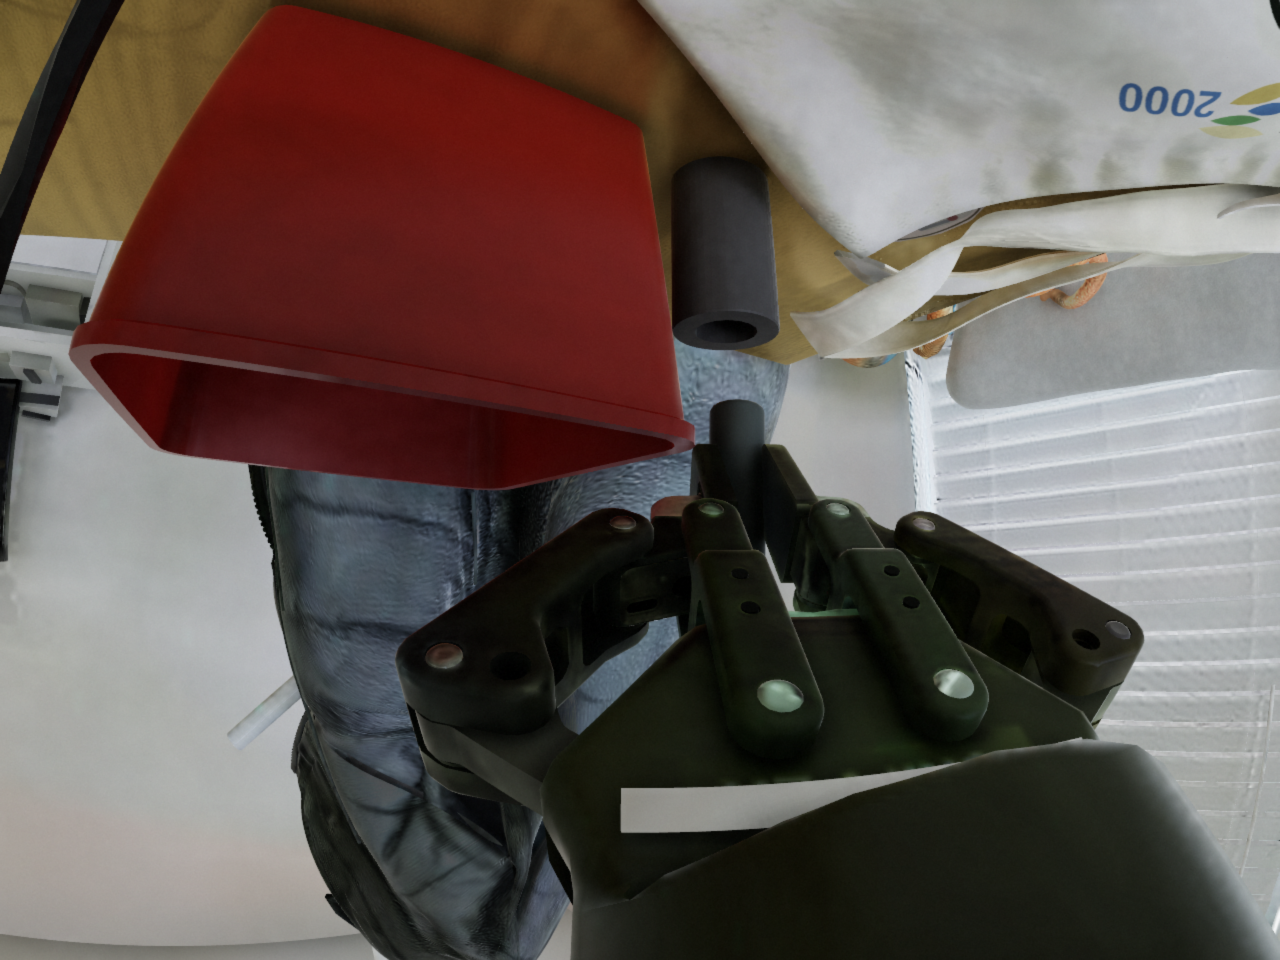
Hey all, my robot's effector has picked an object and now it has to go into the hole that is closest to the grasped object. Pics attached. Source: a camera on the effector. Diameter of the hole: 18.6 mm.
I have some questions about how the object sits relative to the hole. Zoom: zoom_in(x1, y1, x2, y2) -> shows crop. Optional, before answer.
zoom_in(560, 280, 870, 590)
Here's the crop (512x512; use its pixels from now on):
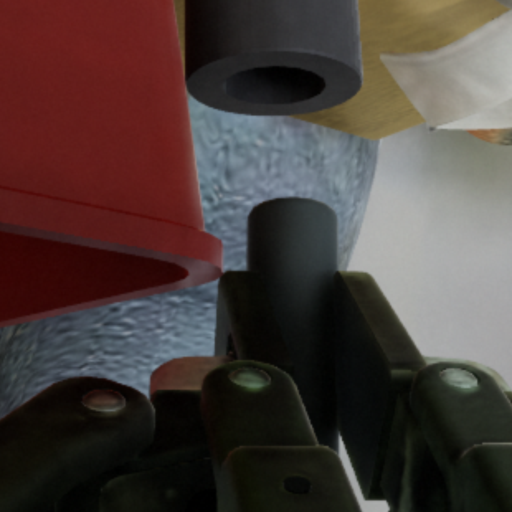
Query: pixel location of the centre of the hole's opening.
(274, 86)
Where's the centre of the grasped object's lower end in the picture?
(292, 210)
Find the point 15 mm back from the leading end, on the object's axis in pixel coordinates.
(292, 292)
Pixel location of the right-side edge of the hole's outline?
(326, 85)
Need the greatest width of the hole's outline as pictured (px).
104
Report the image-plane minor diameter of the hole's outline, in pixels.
38
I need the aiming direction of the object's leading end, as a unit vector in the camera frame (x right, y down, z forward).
[0.04, -0.97, 0.24]
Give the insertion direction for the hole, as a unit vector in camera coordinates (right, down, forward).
[0.01, -0.99, 0.14]
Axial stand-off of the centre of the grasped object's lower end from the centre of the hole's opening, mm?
23 mm
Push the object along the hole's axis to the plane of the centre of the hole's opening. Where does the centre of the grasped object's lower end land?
(288, 85)
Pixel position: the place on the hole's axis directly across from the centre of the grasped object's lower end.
(277, 210)
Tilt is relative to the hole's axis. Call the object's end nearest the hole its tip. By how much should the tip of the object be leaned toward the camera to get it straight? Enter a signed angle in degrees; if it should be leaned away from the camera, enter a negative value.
6°
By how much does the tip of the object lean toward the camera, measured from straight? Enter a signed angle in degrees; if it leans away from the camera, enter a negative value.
-6°
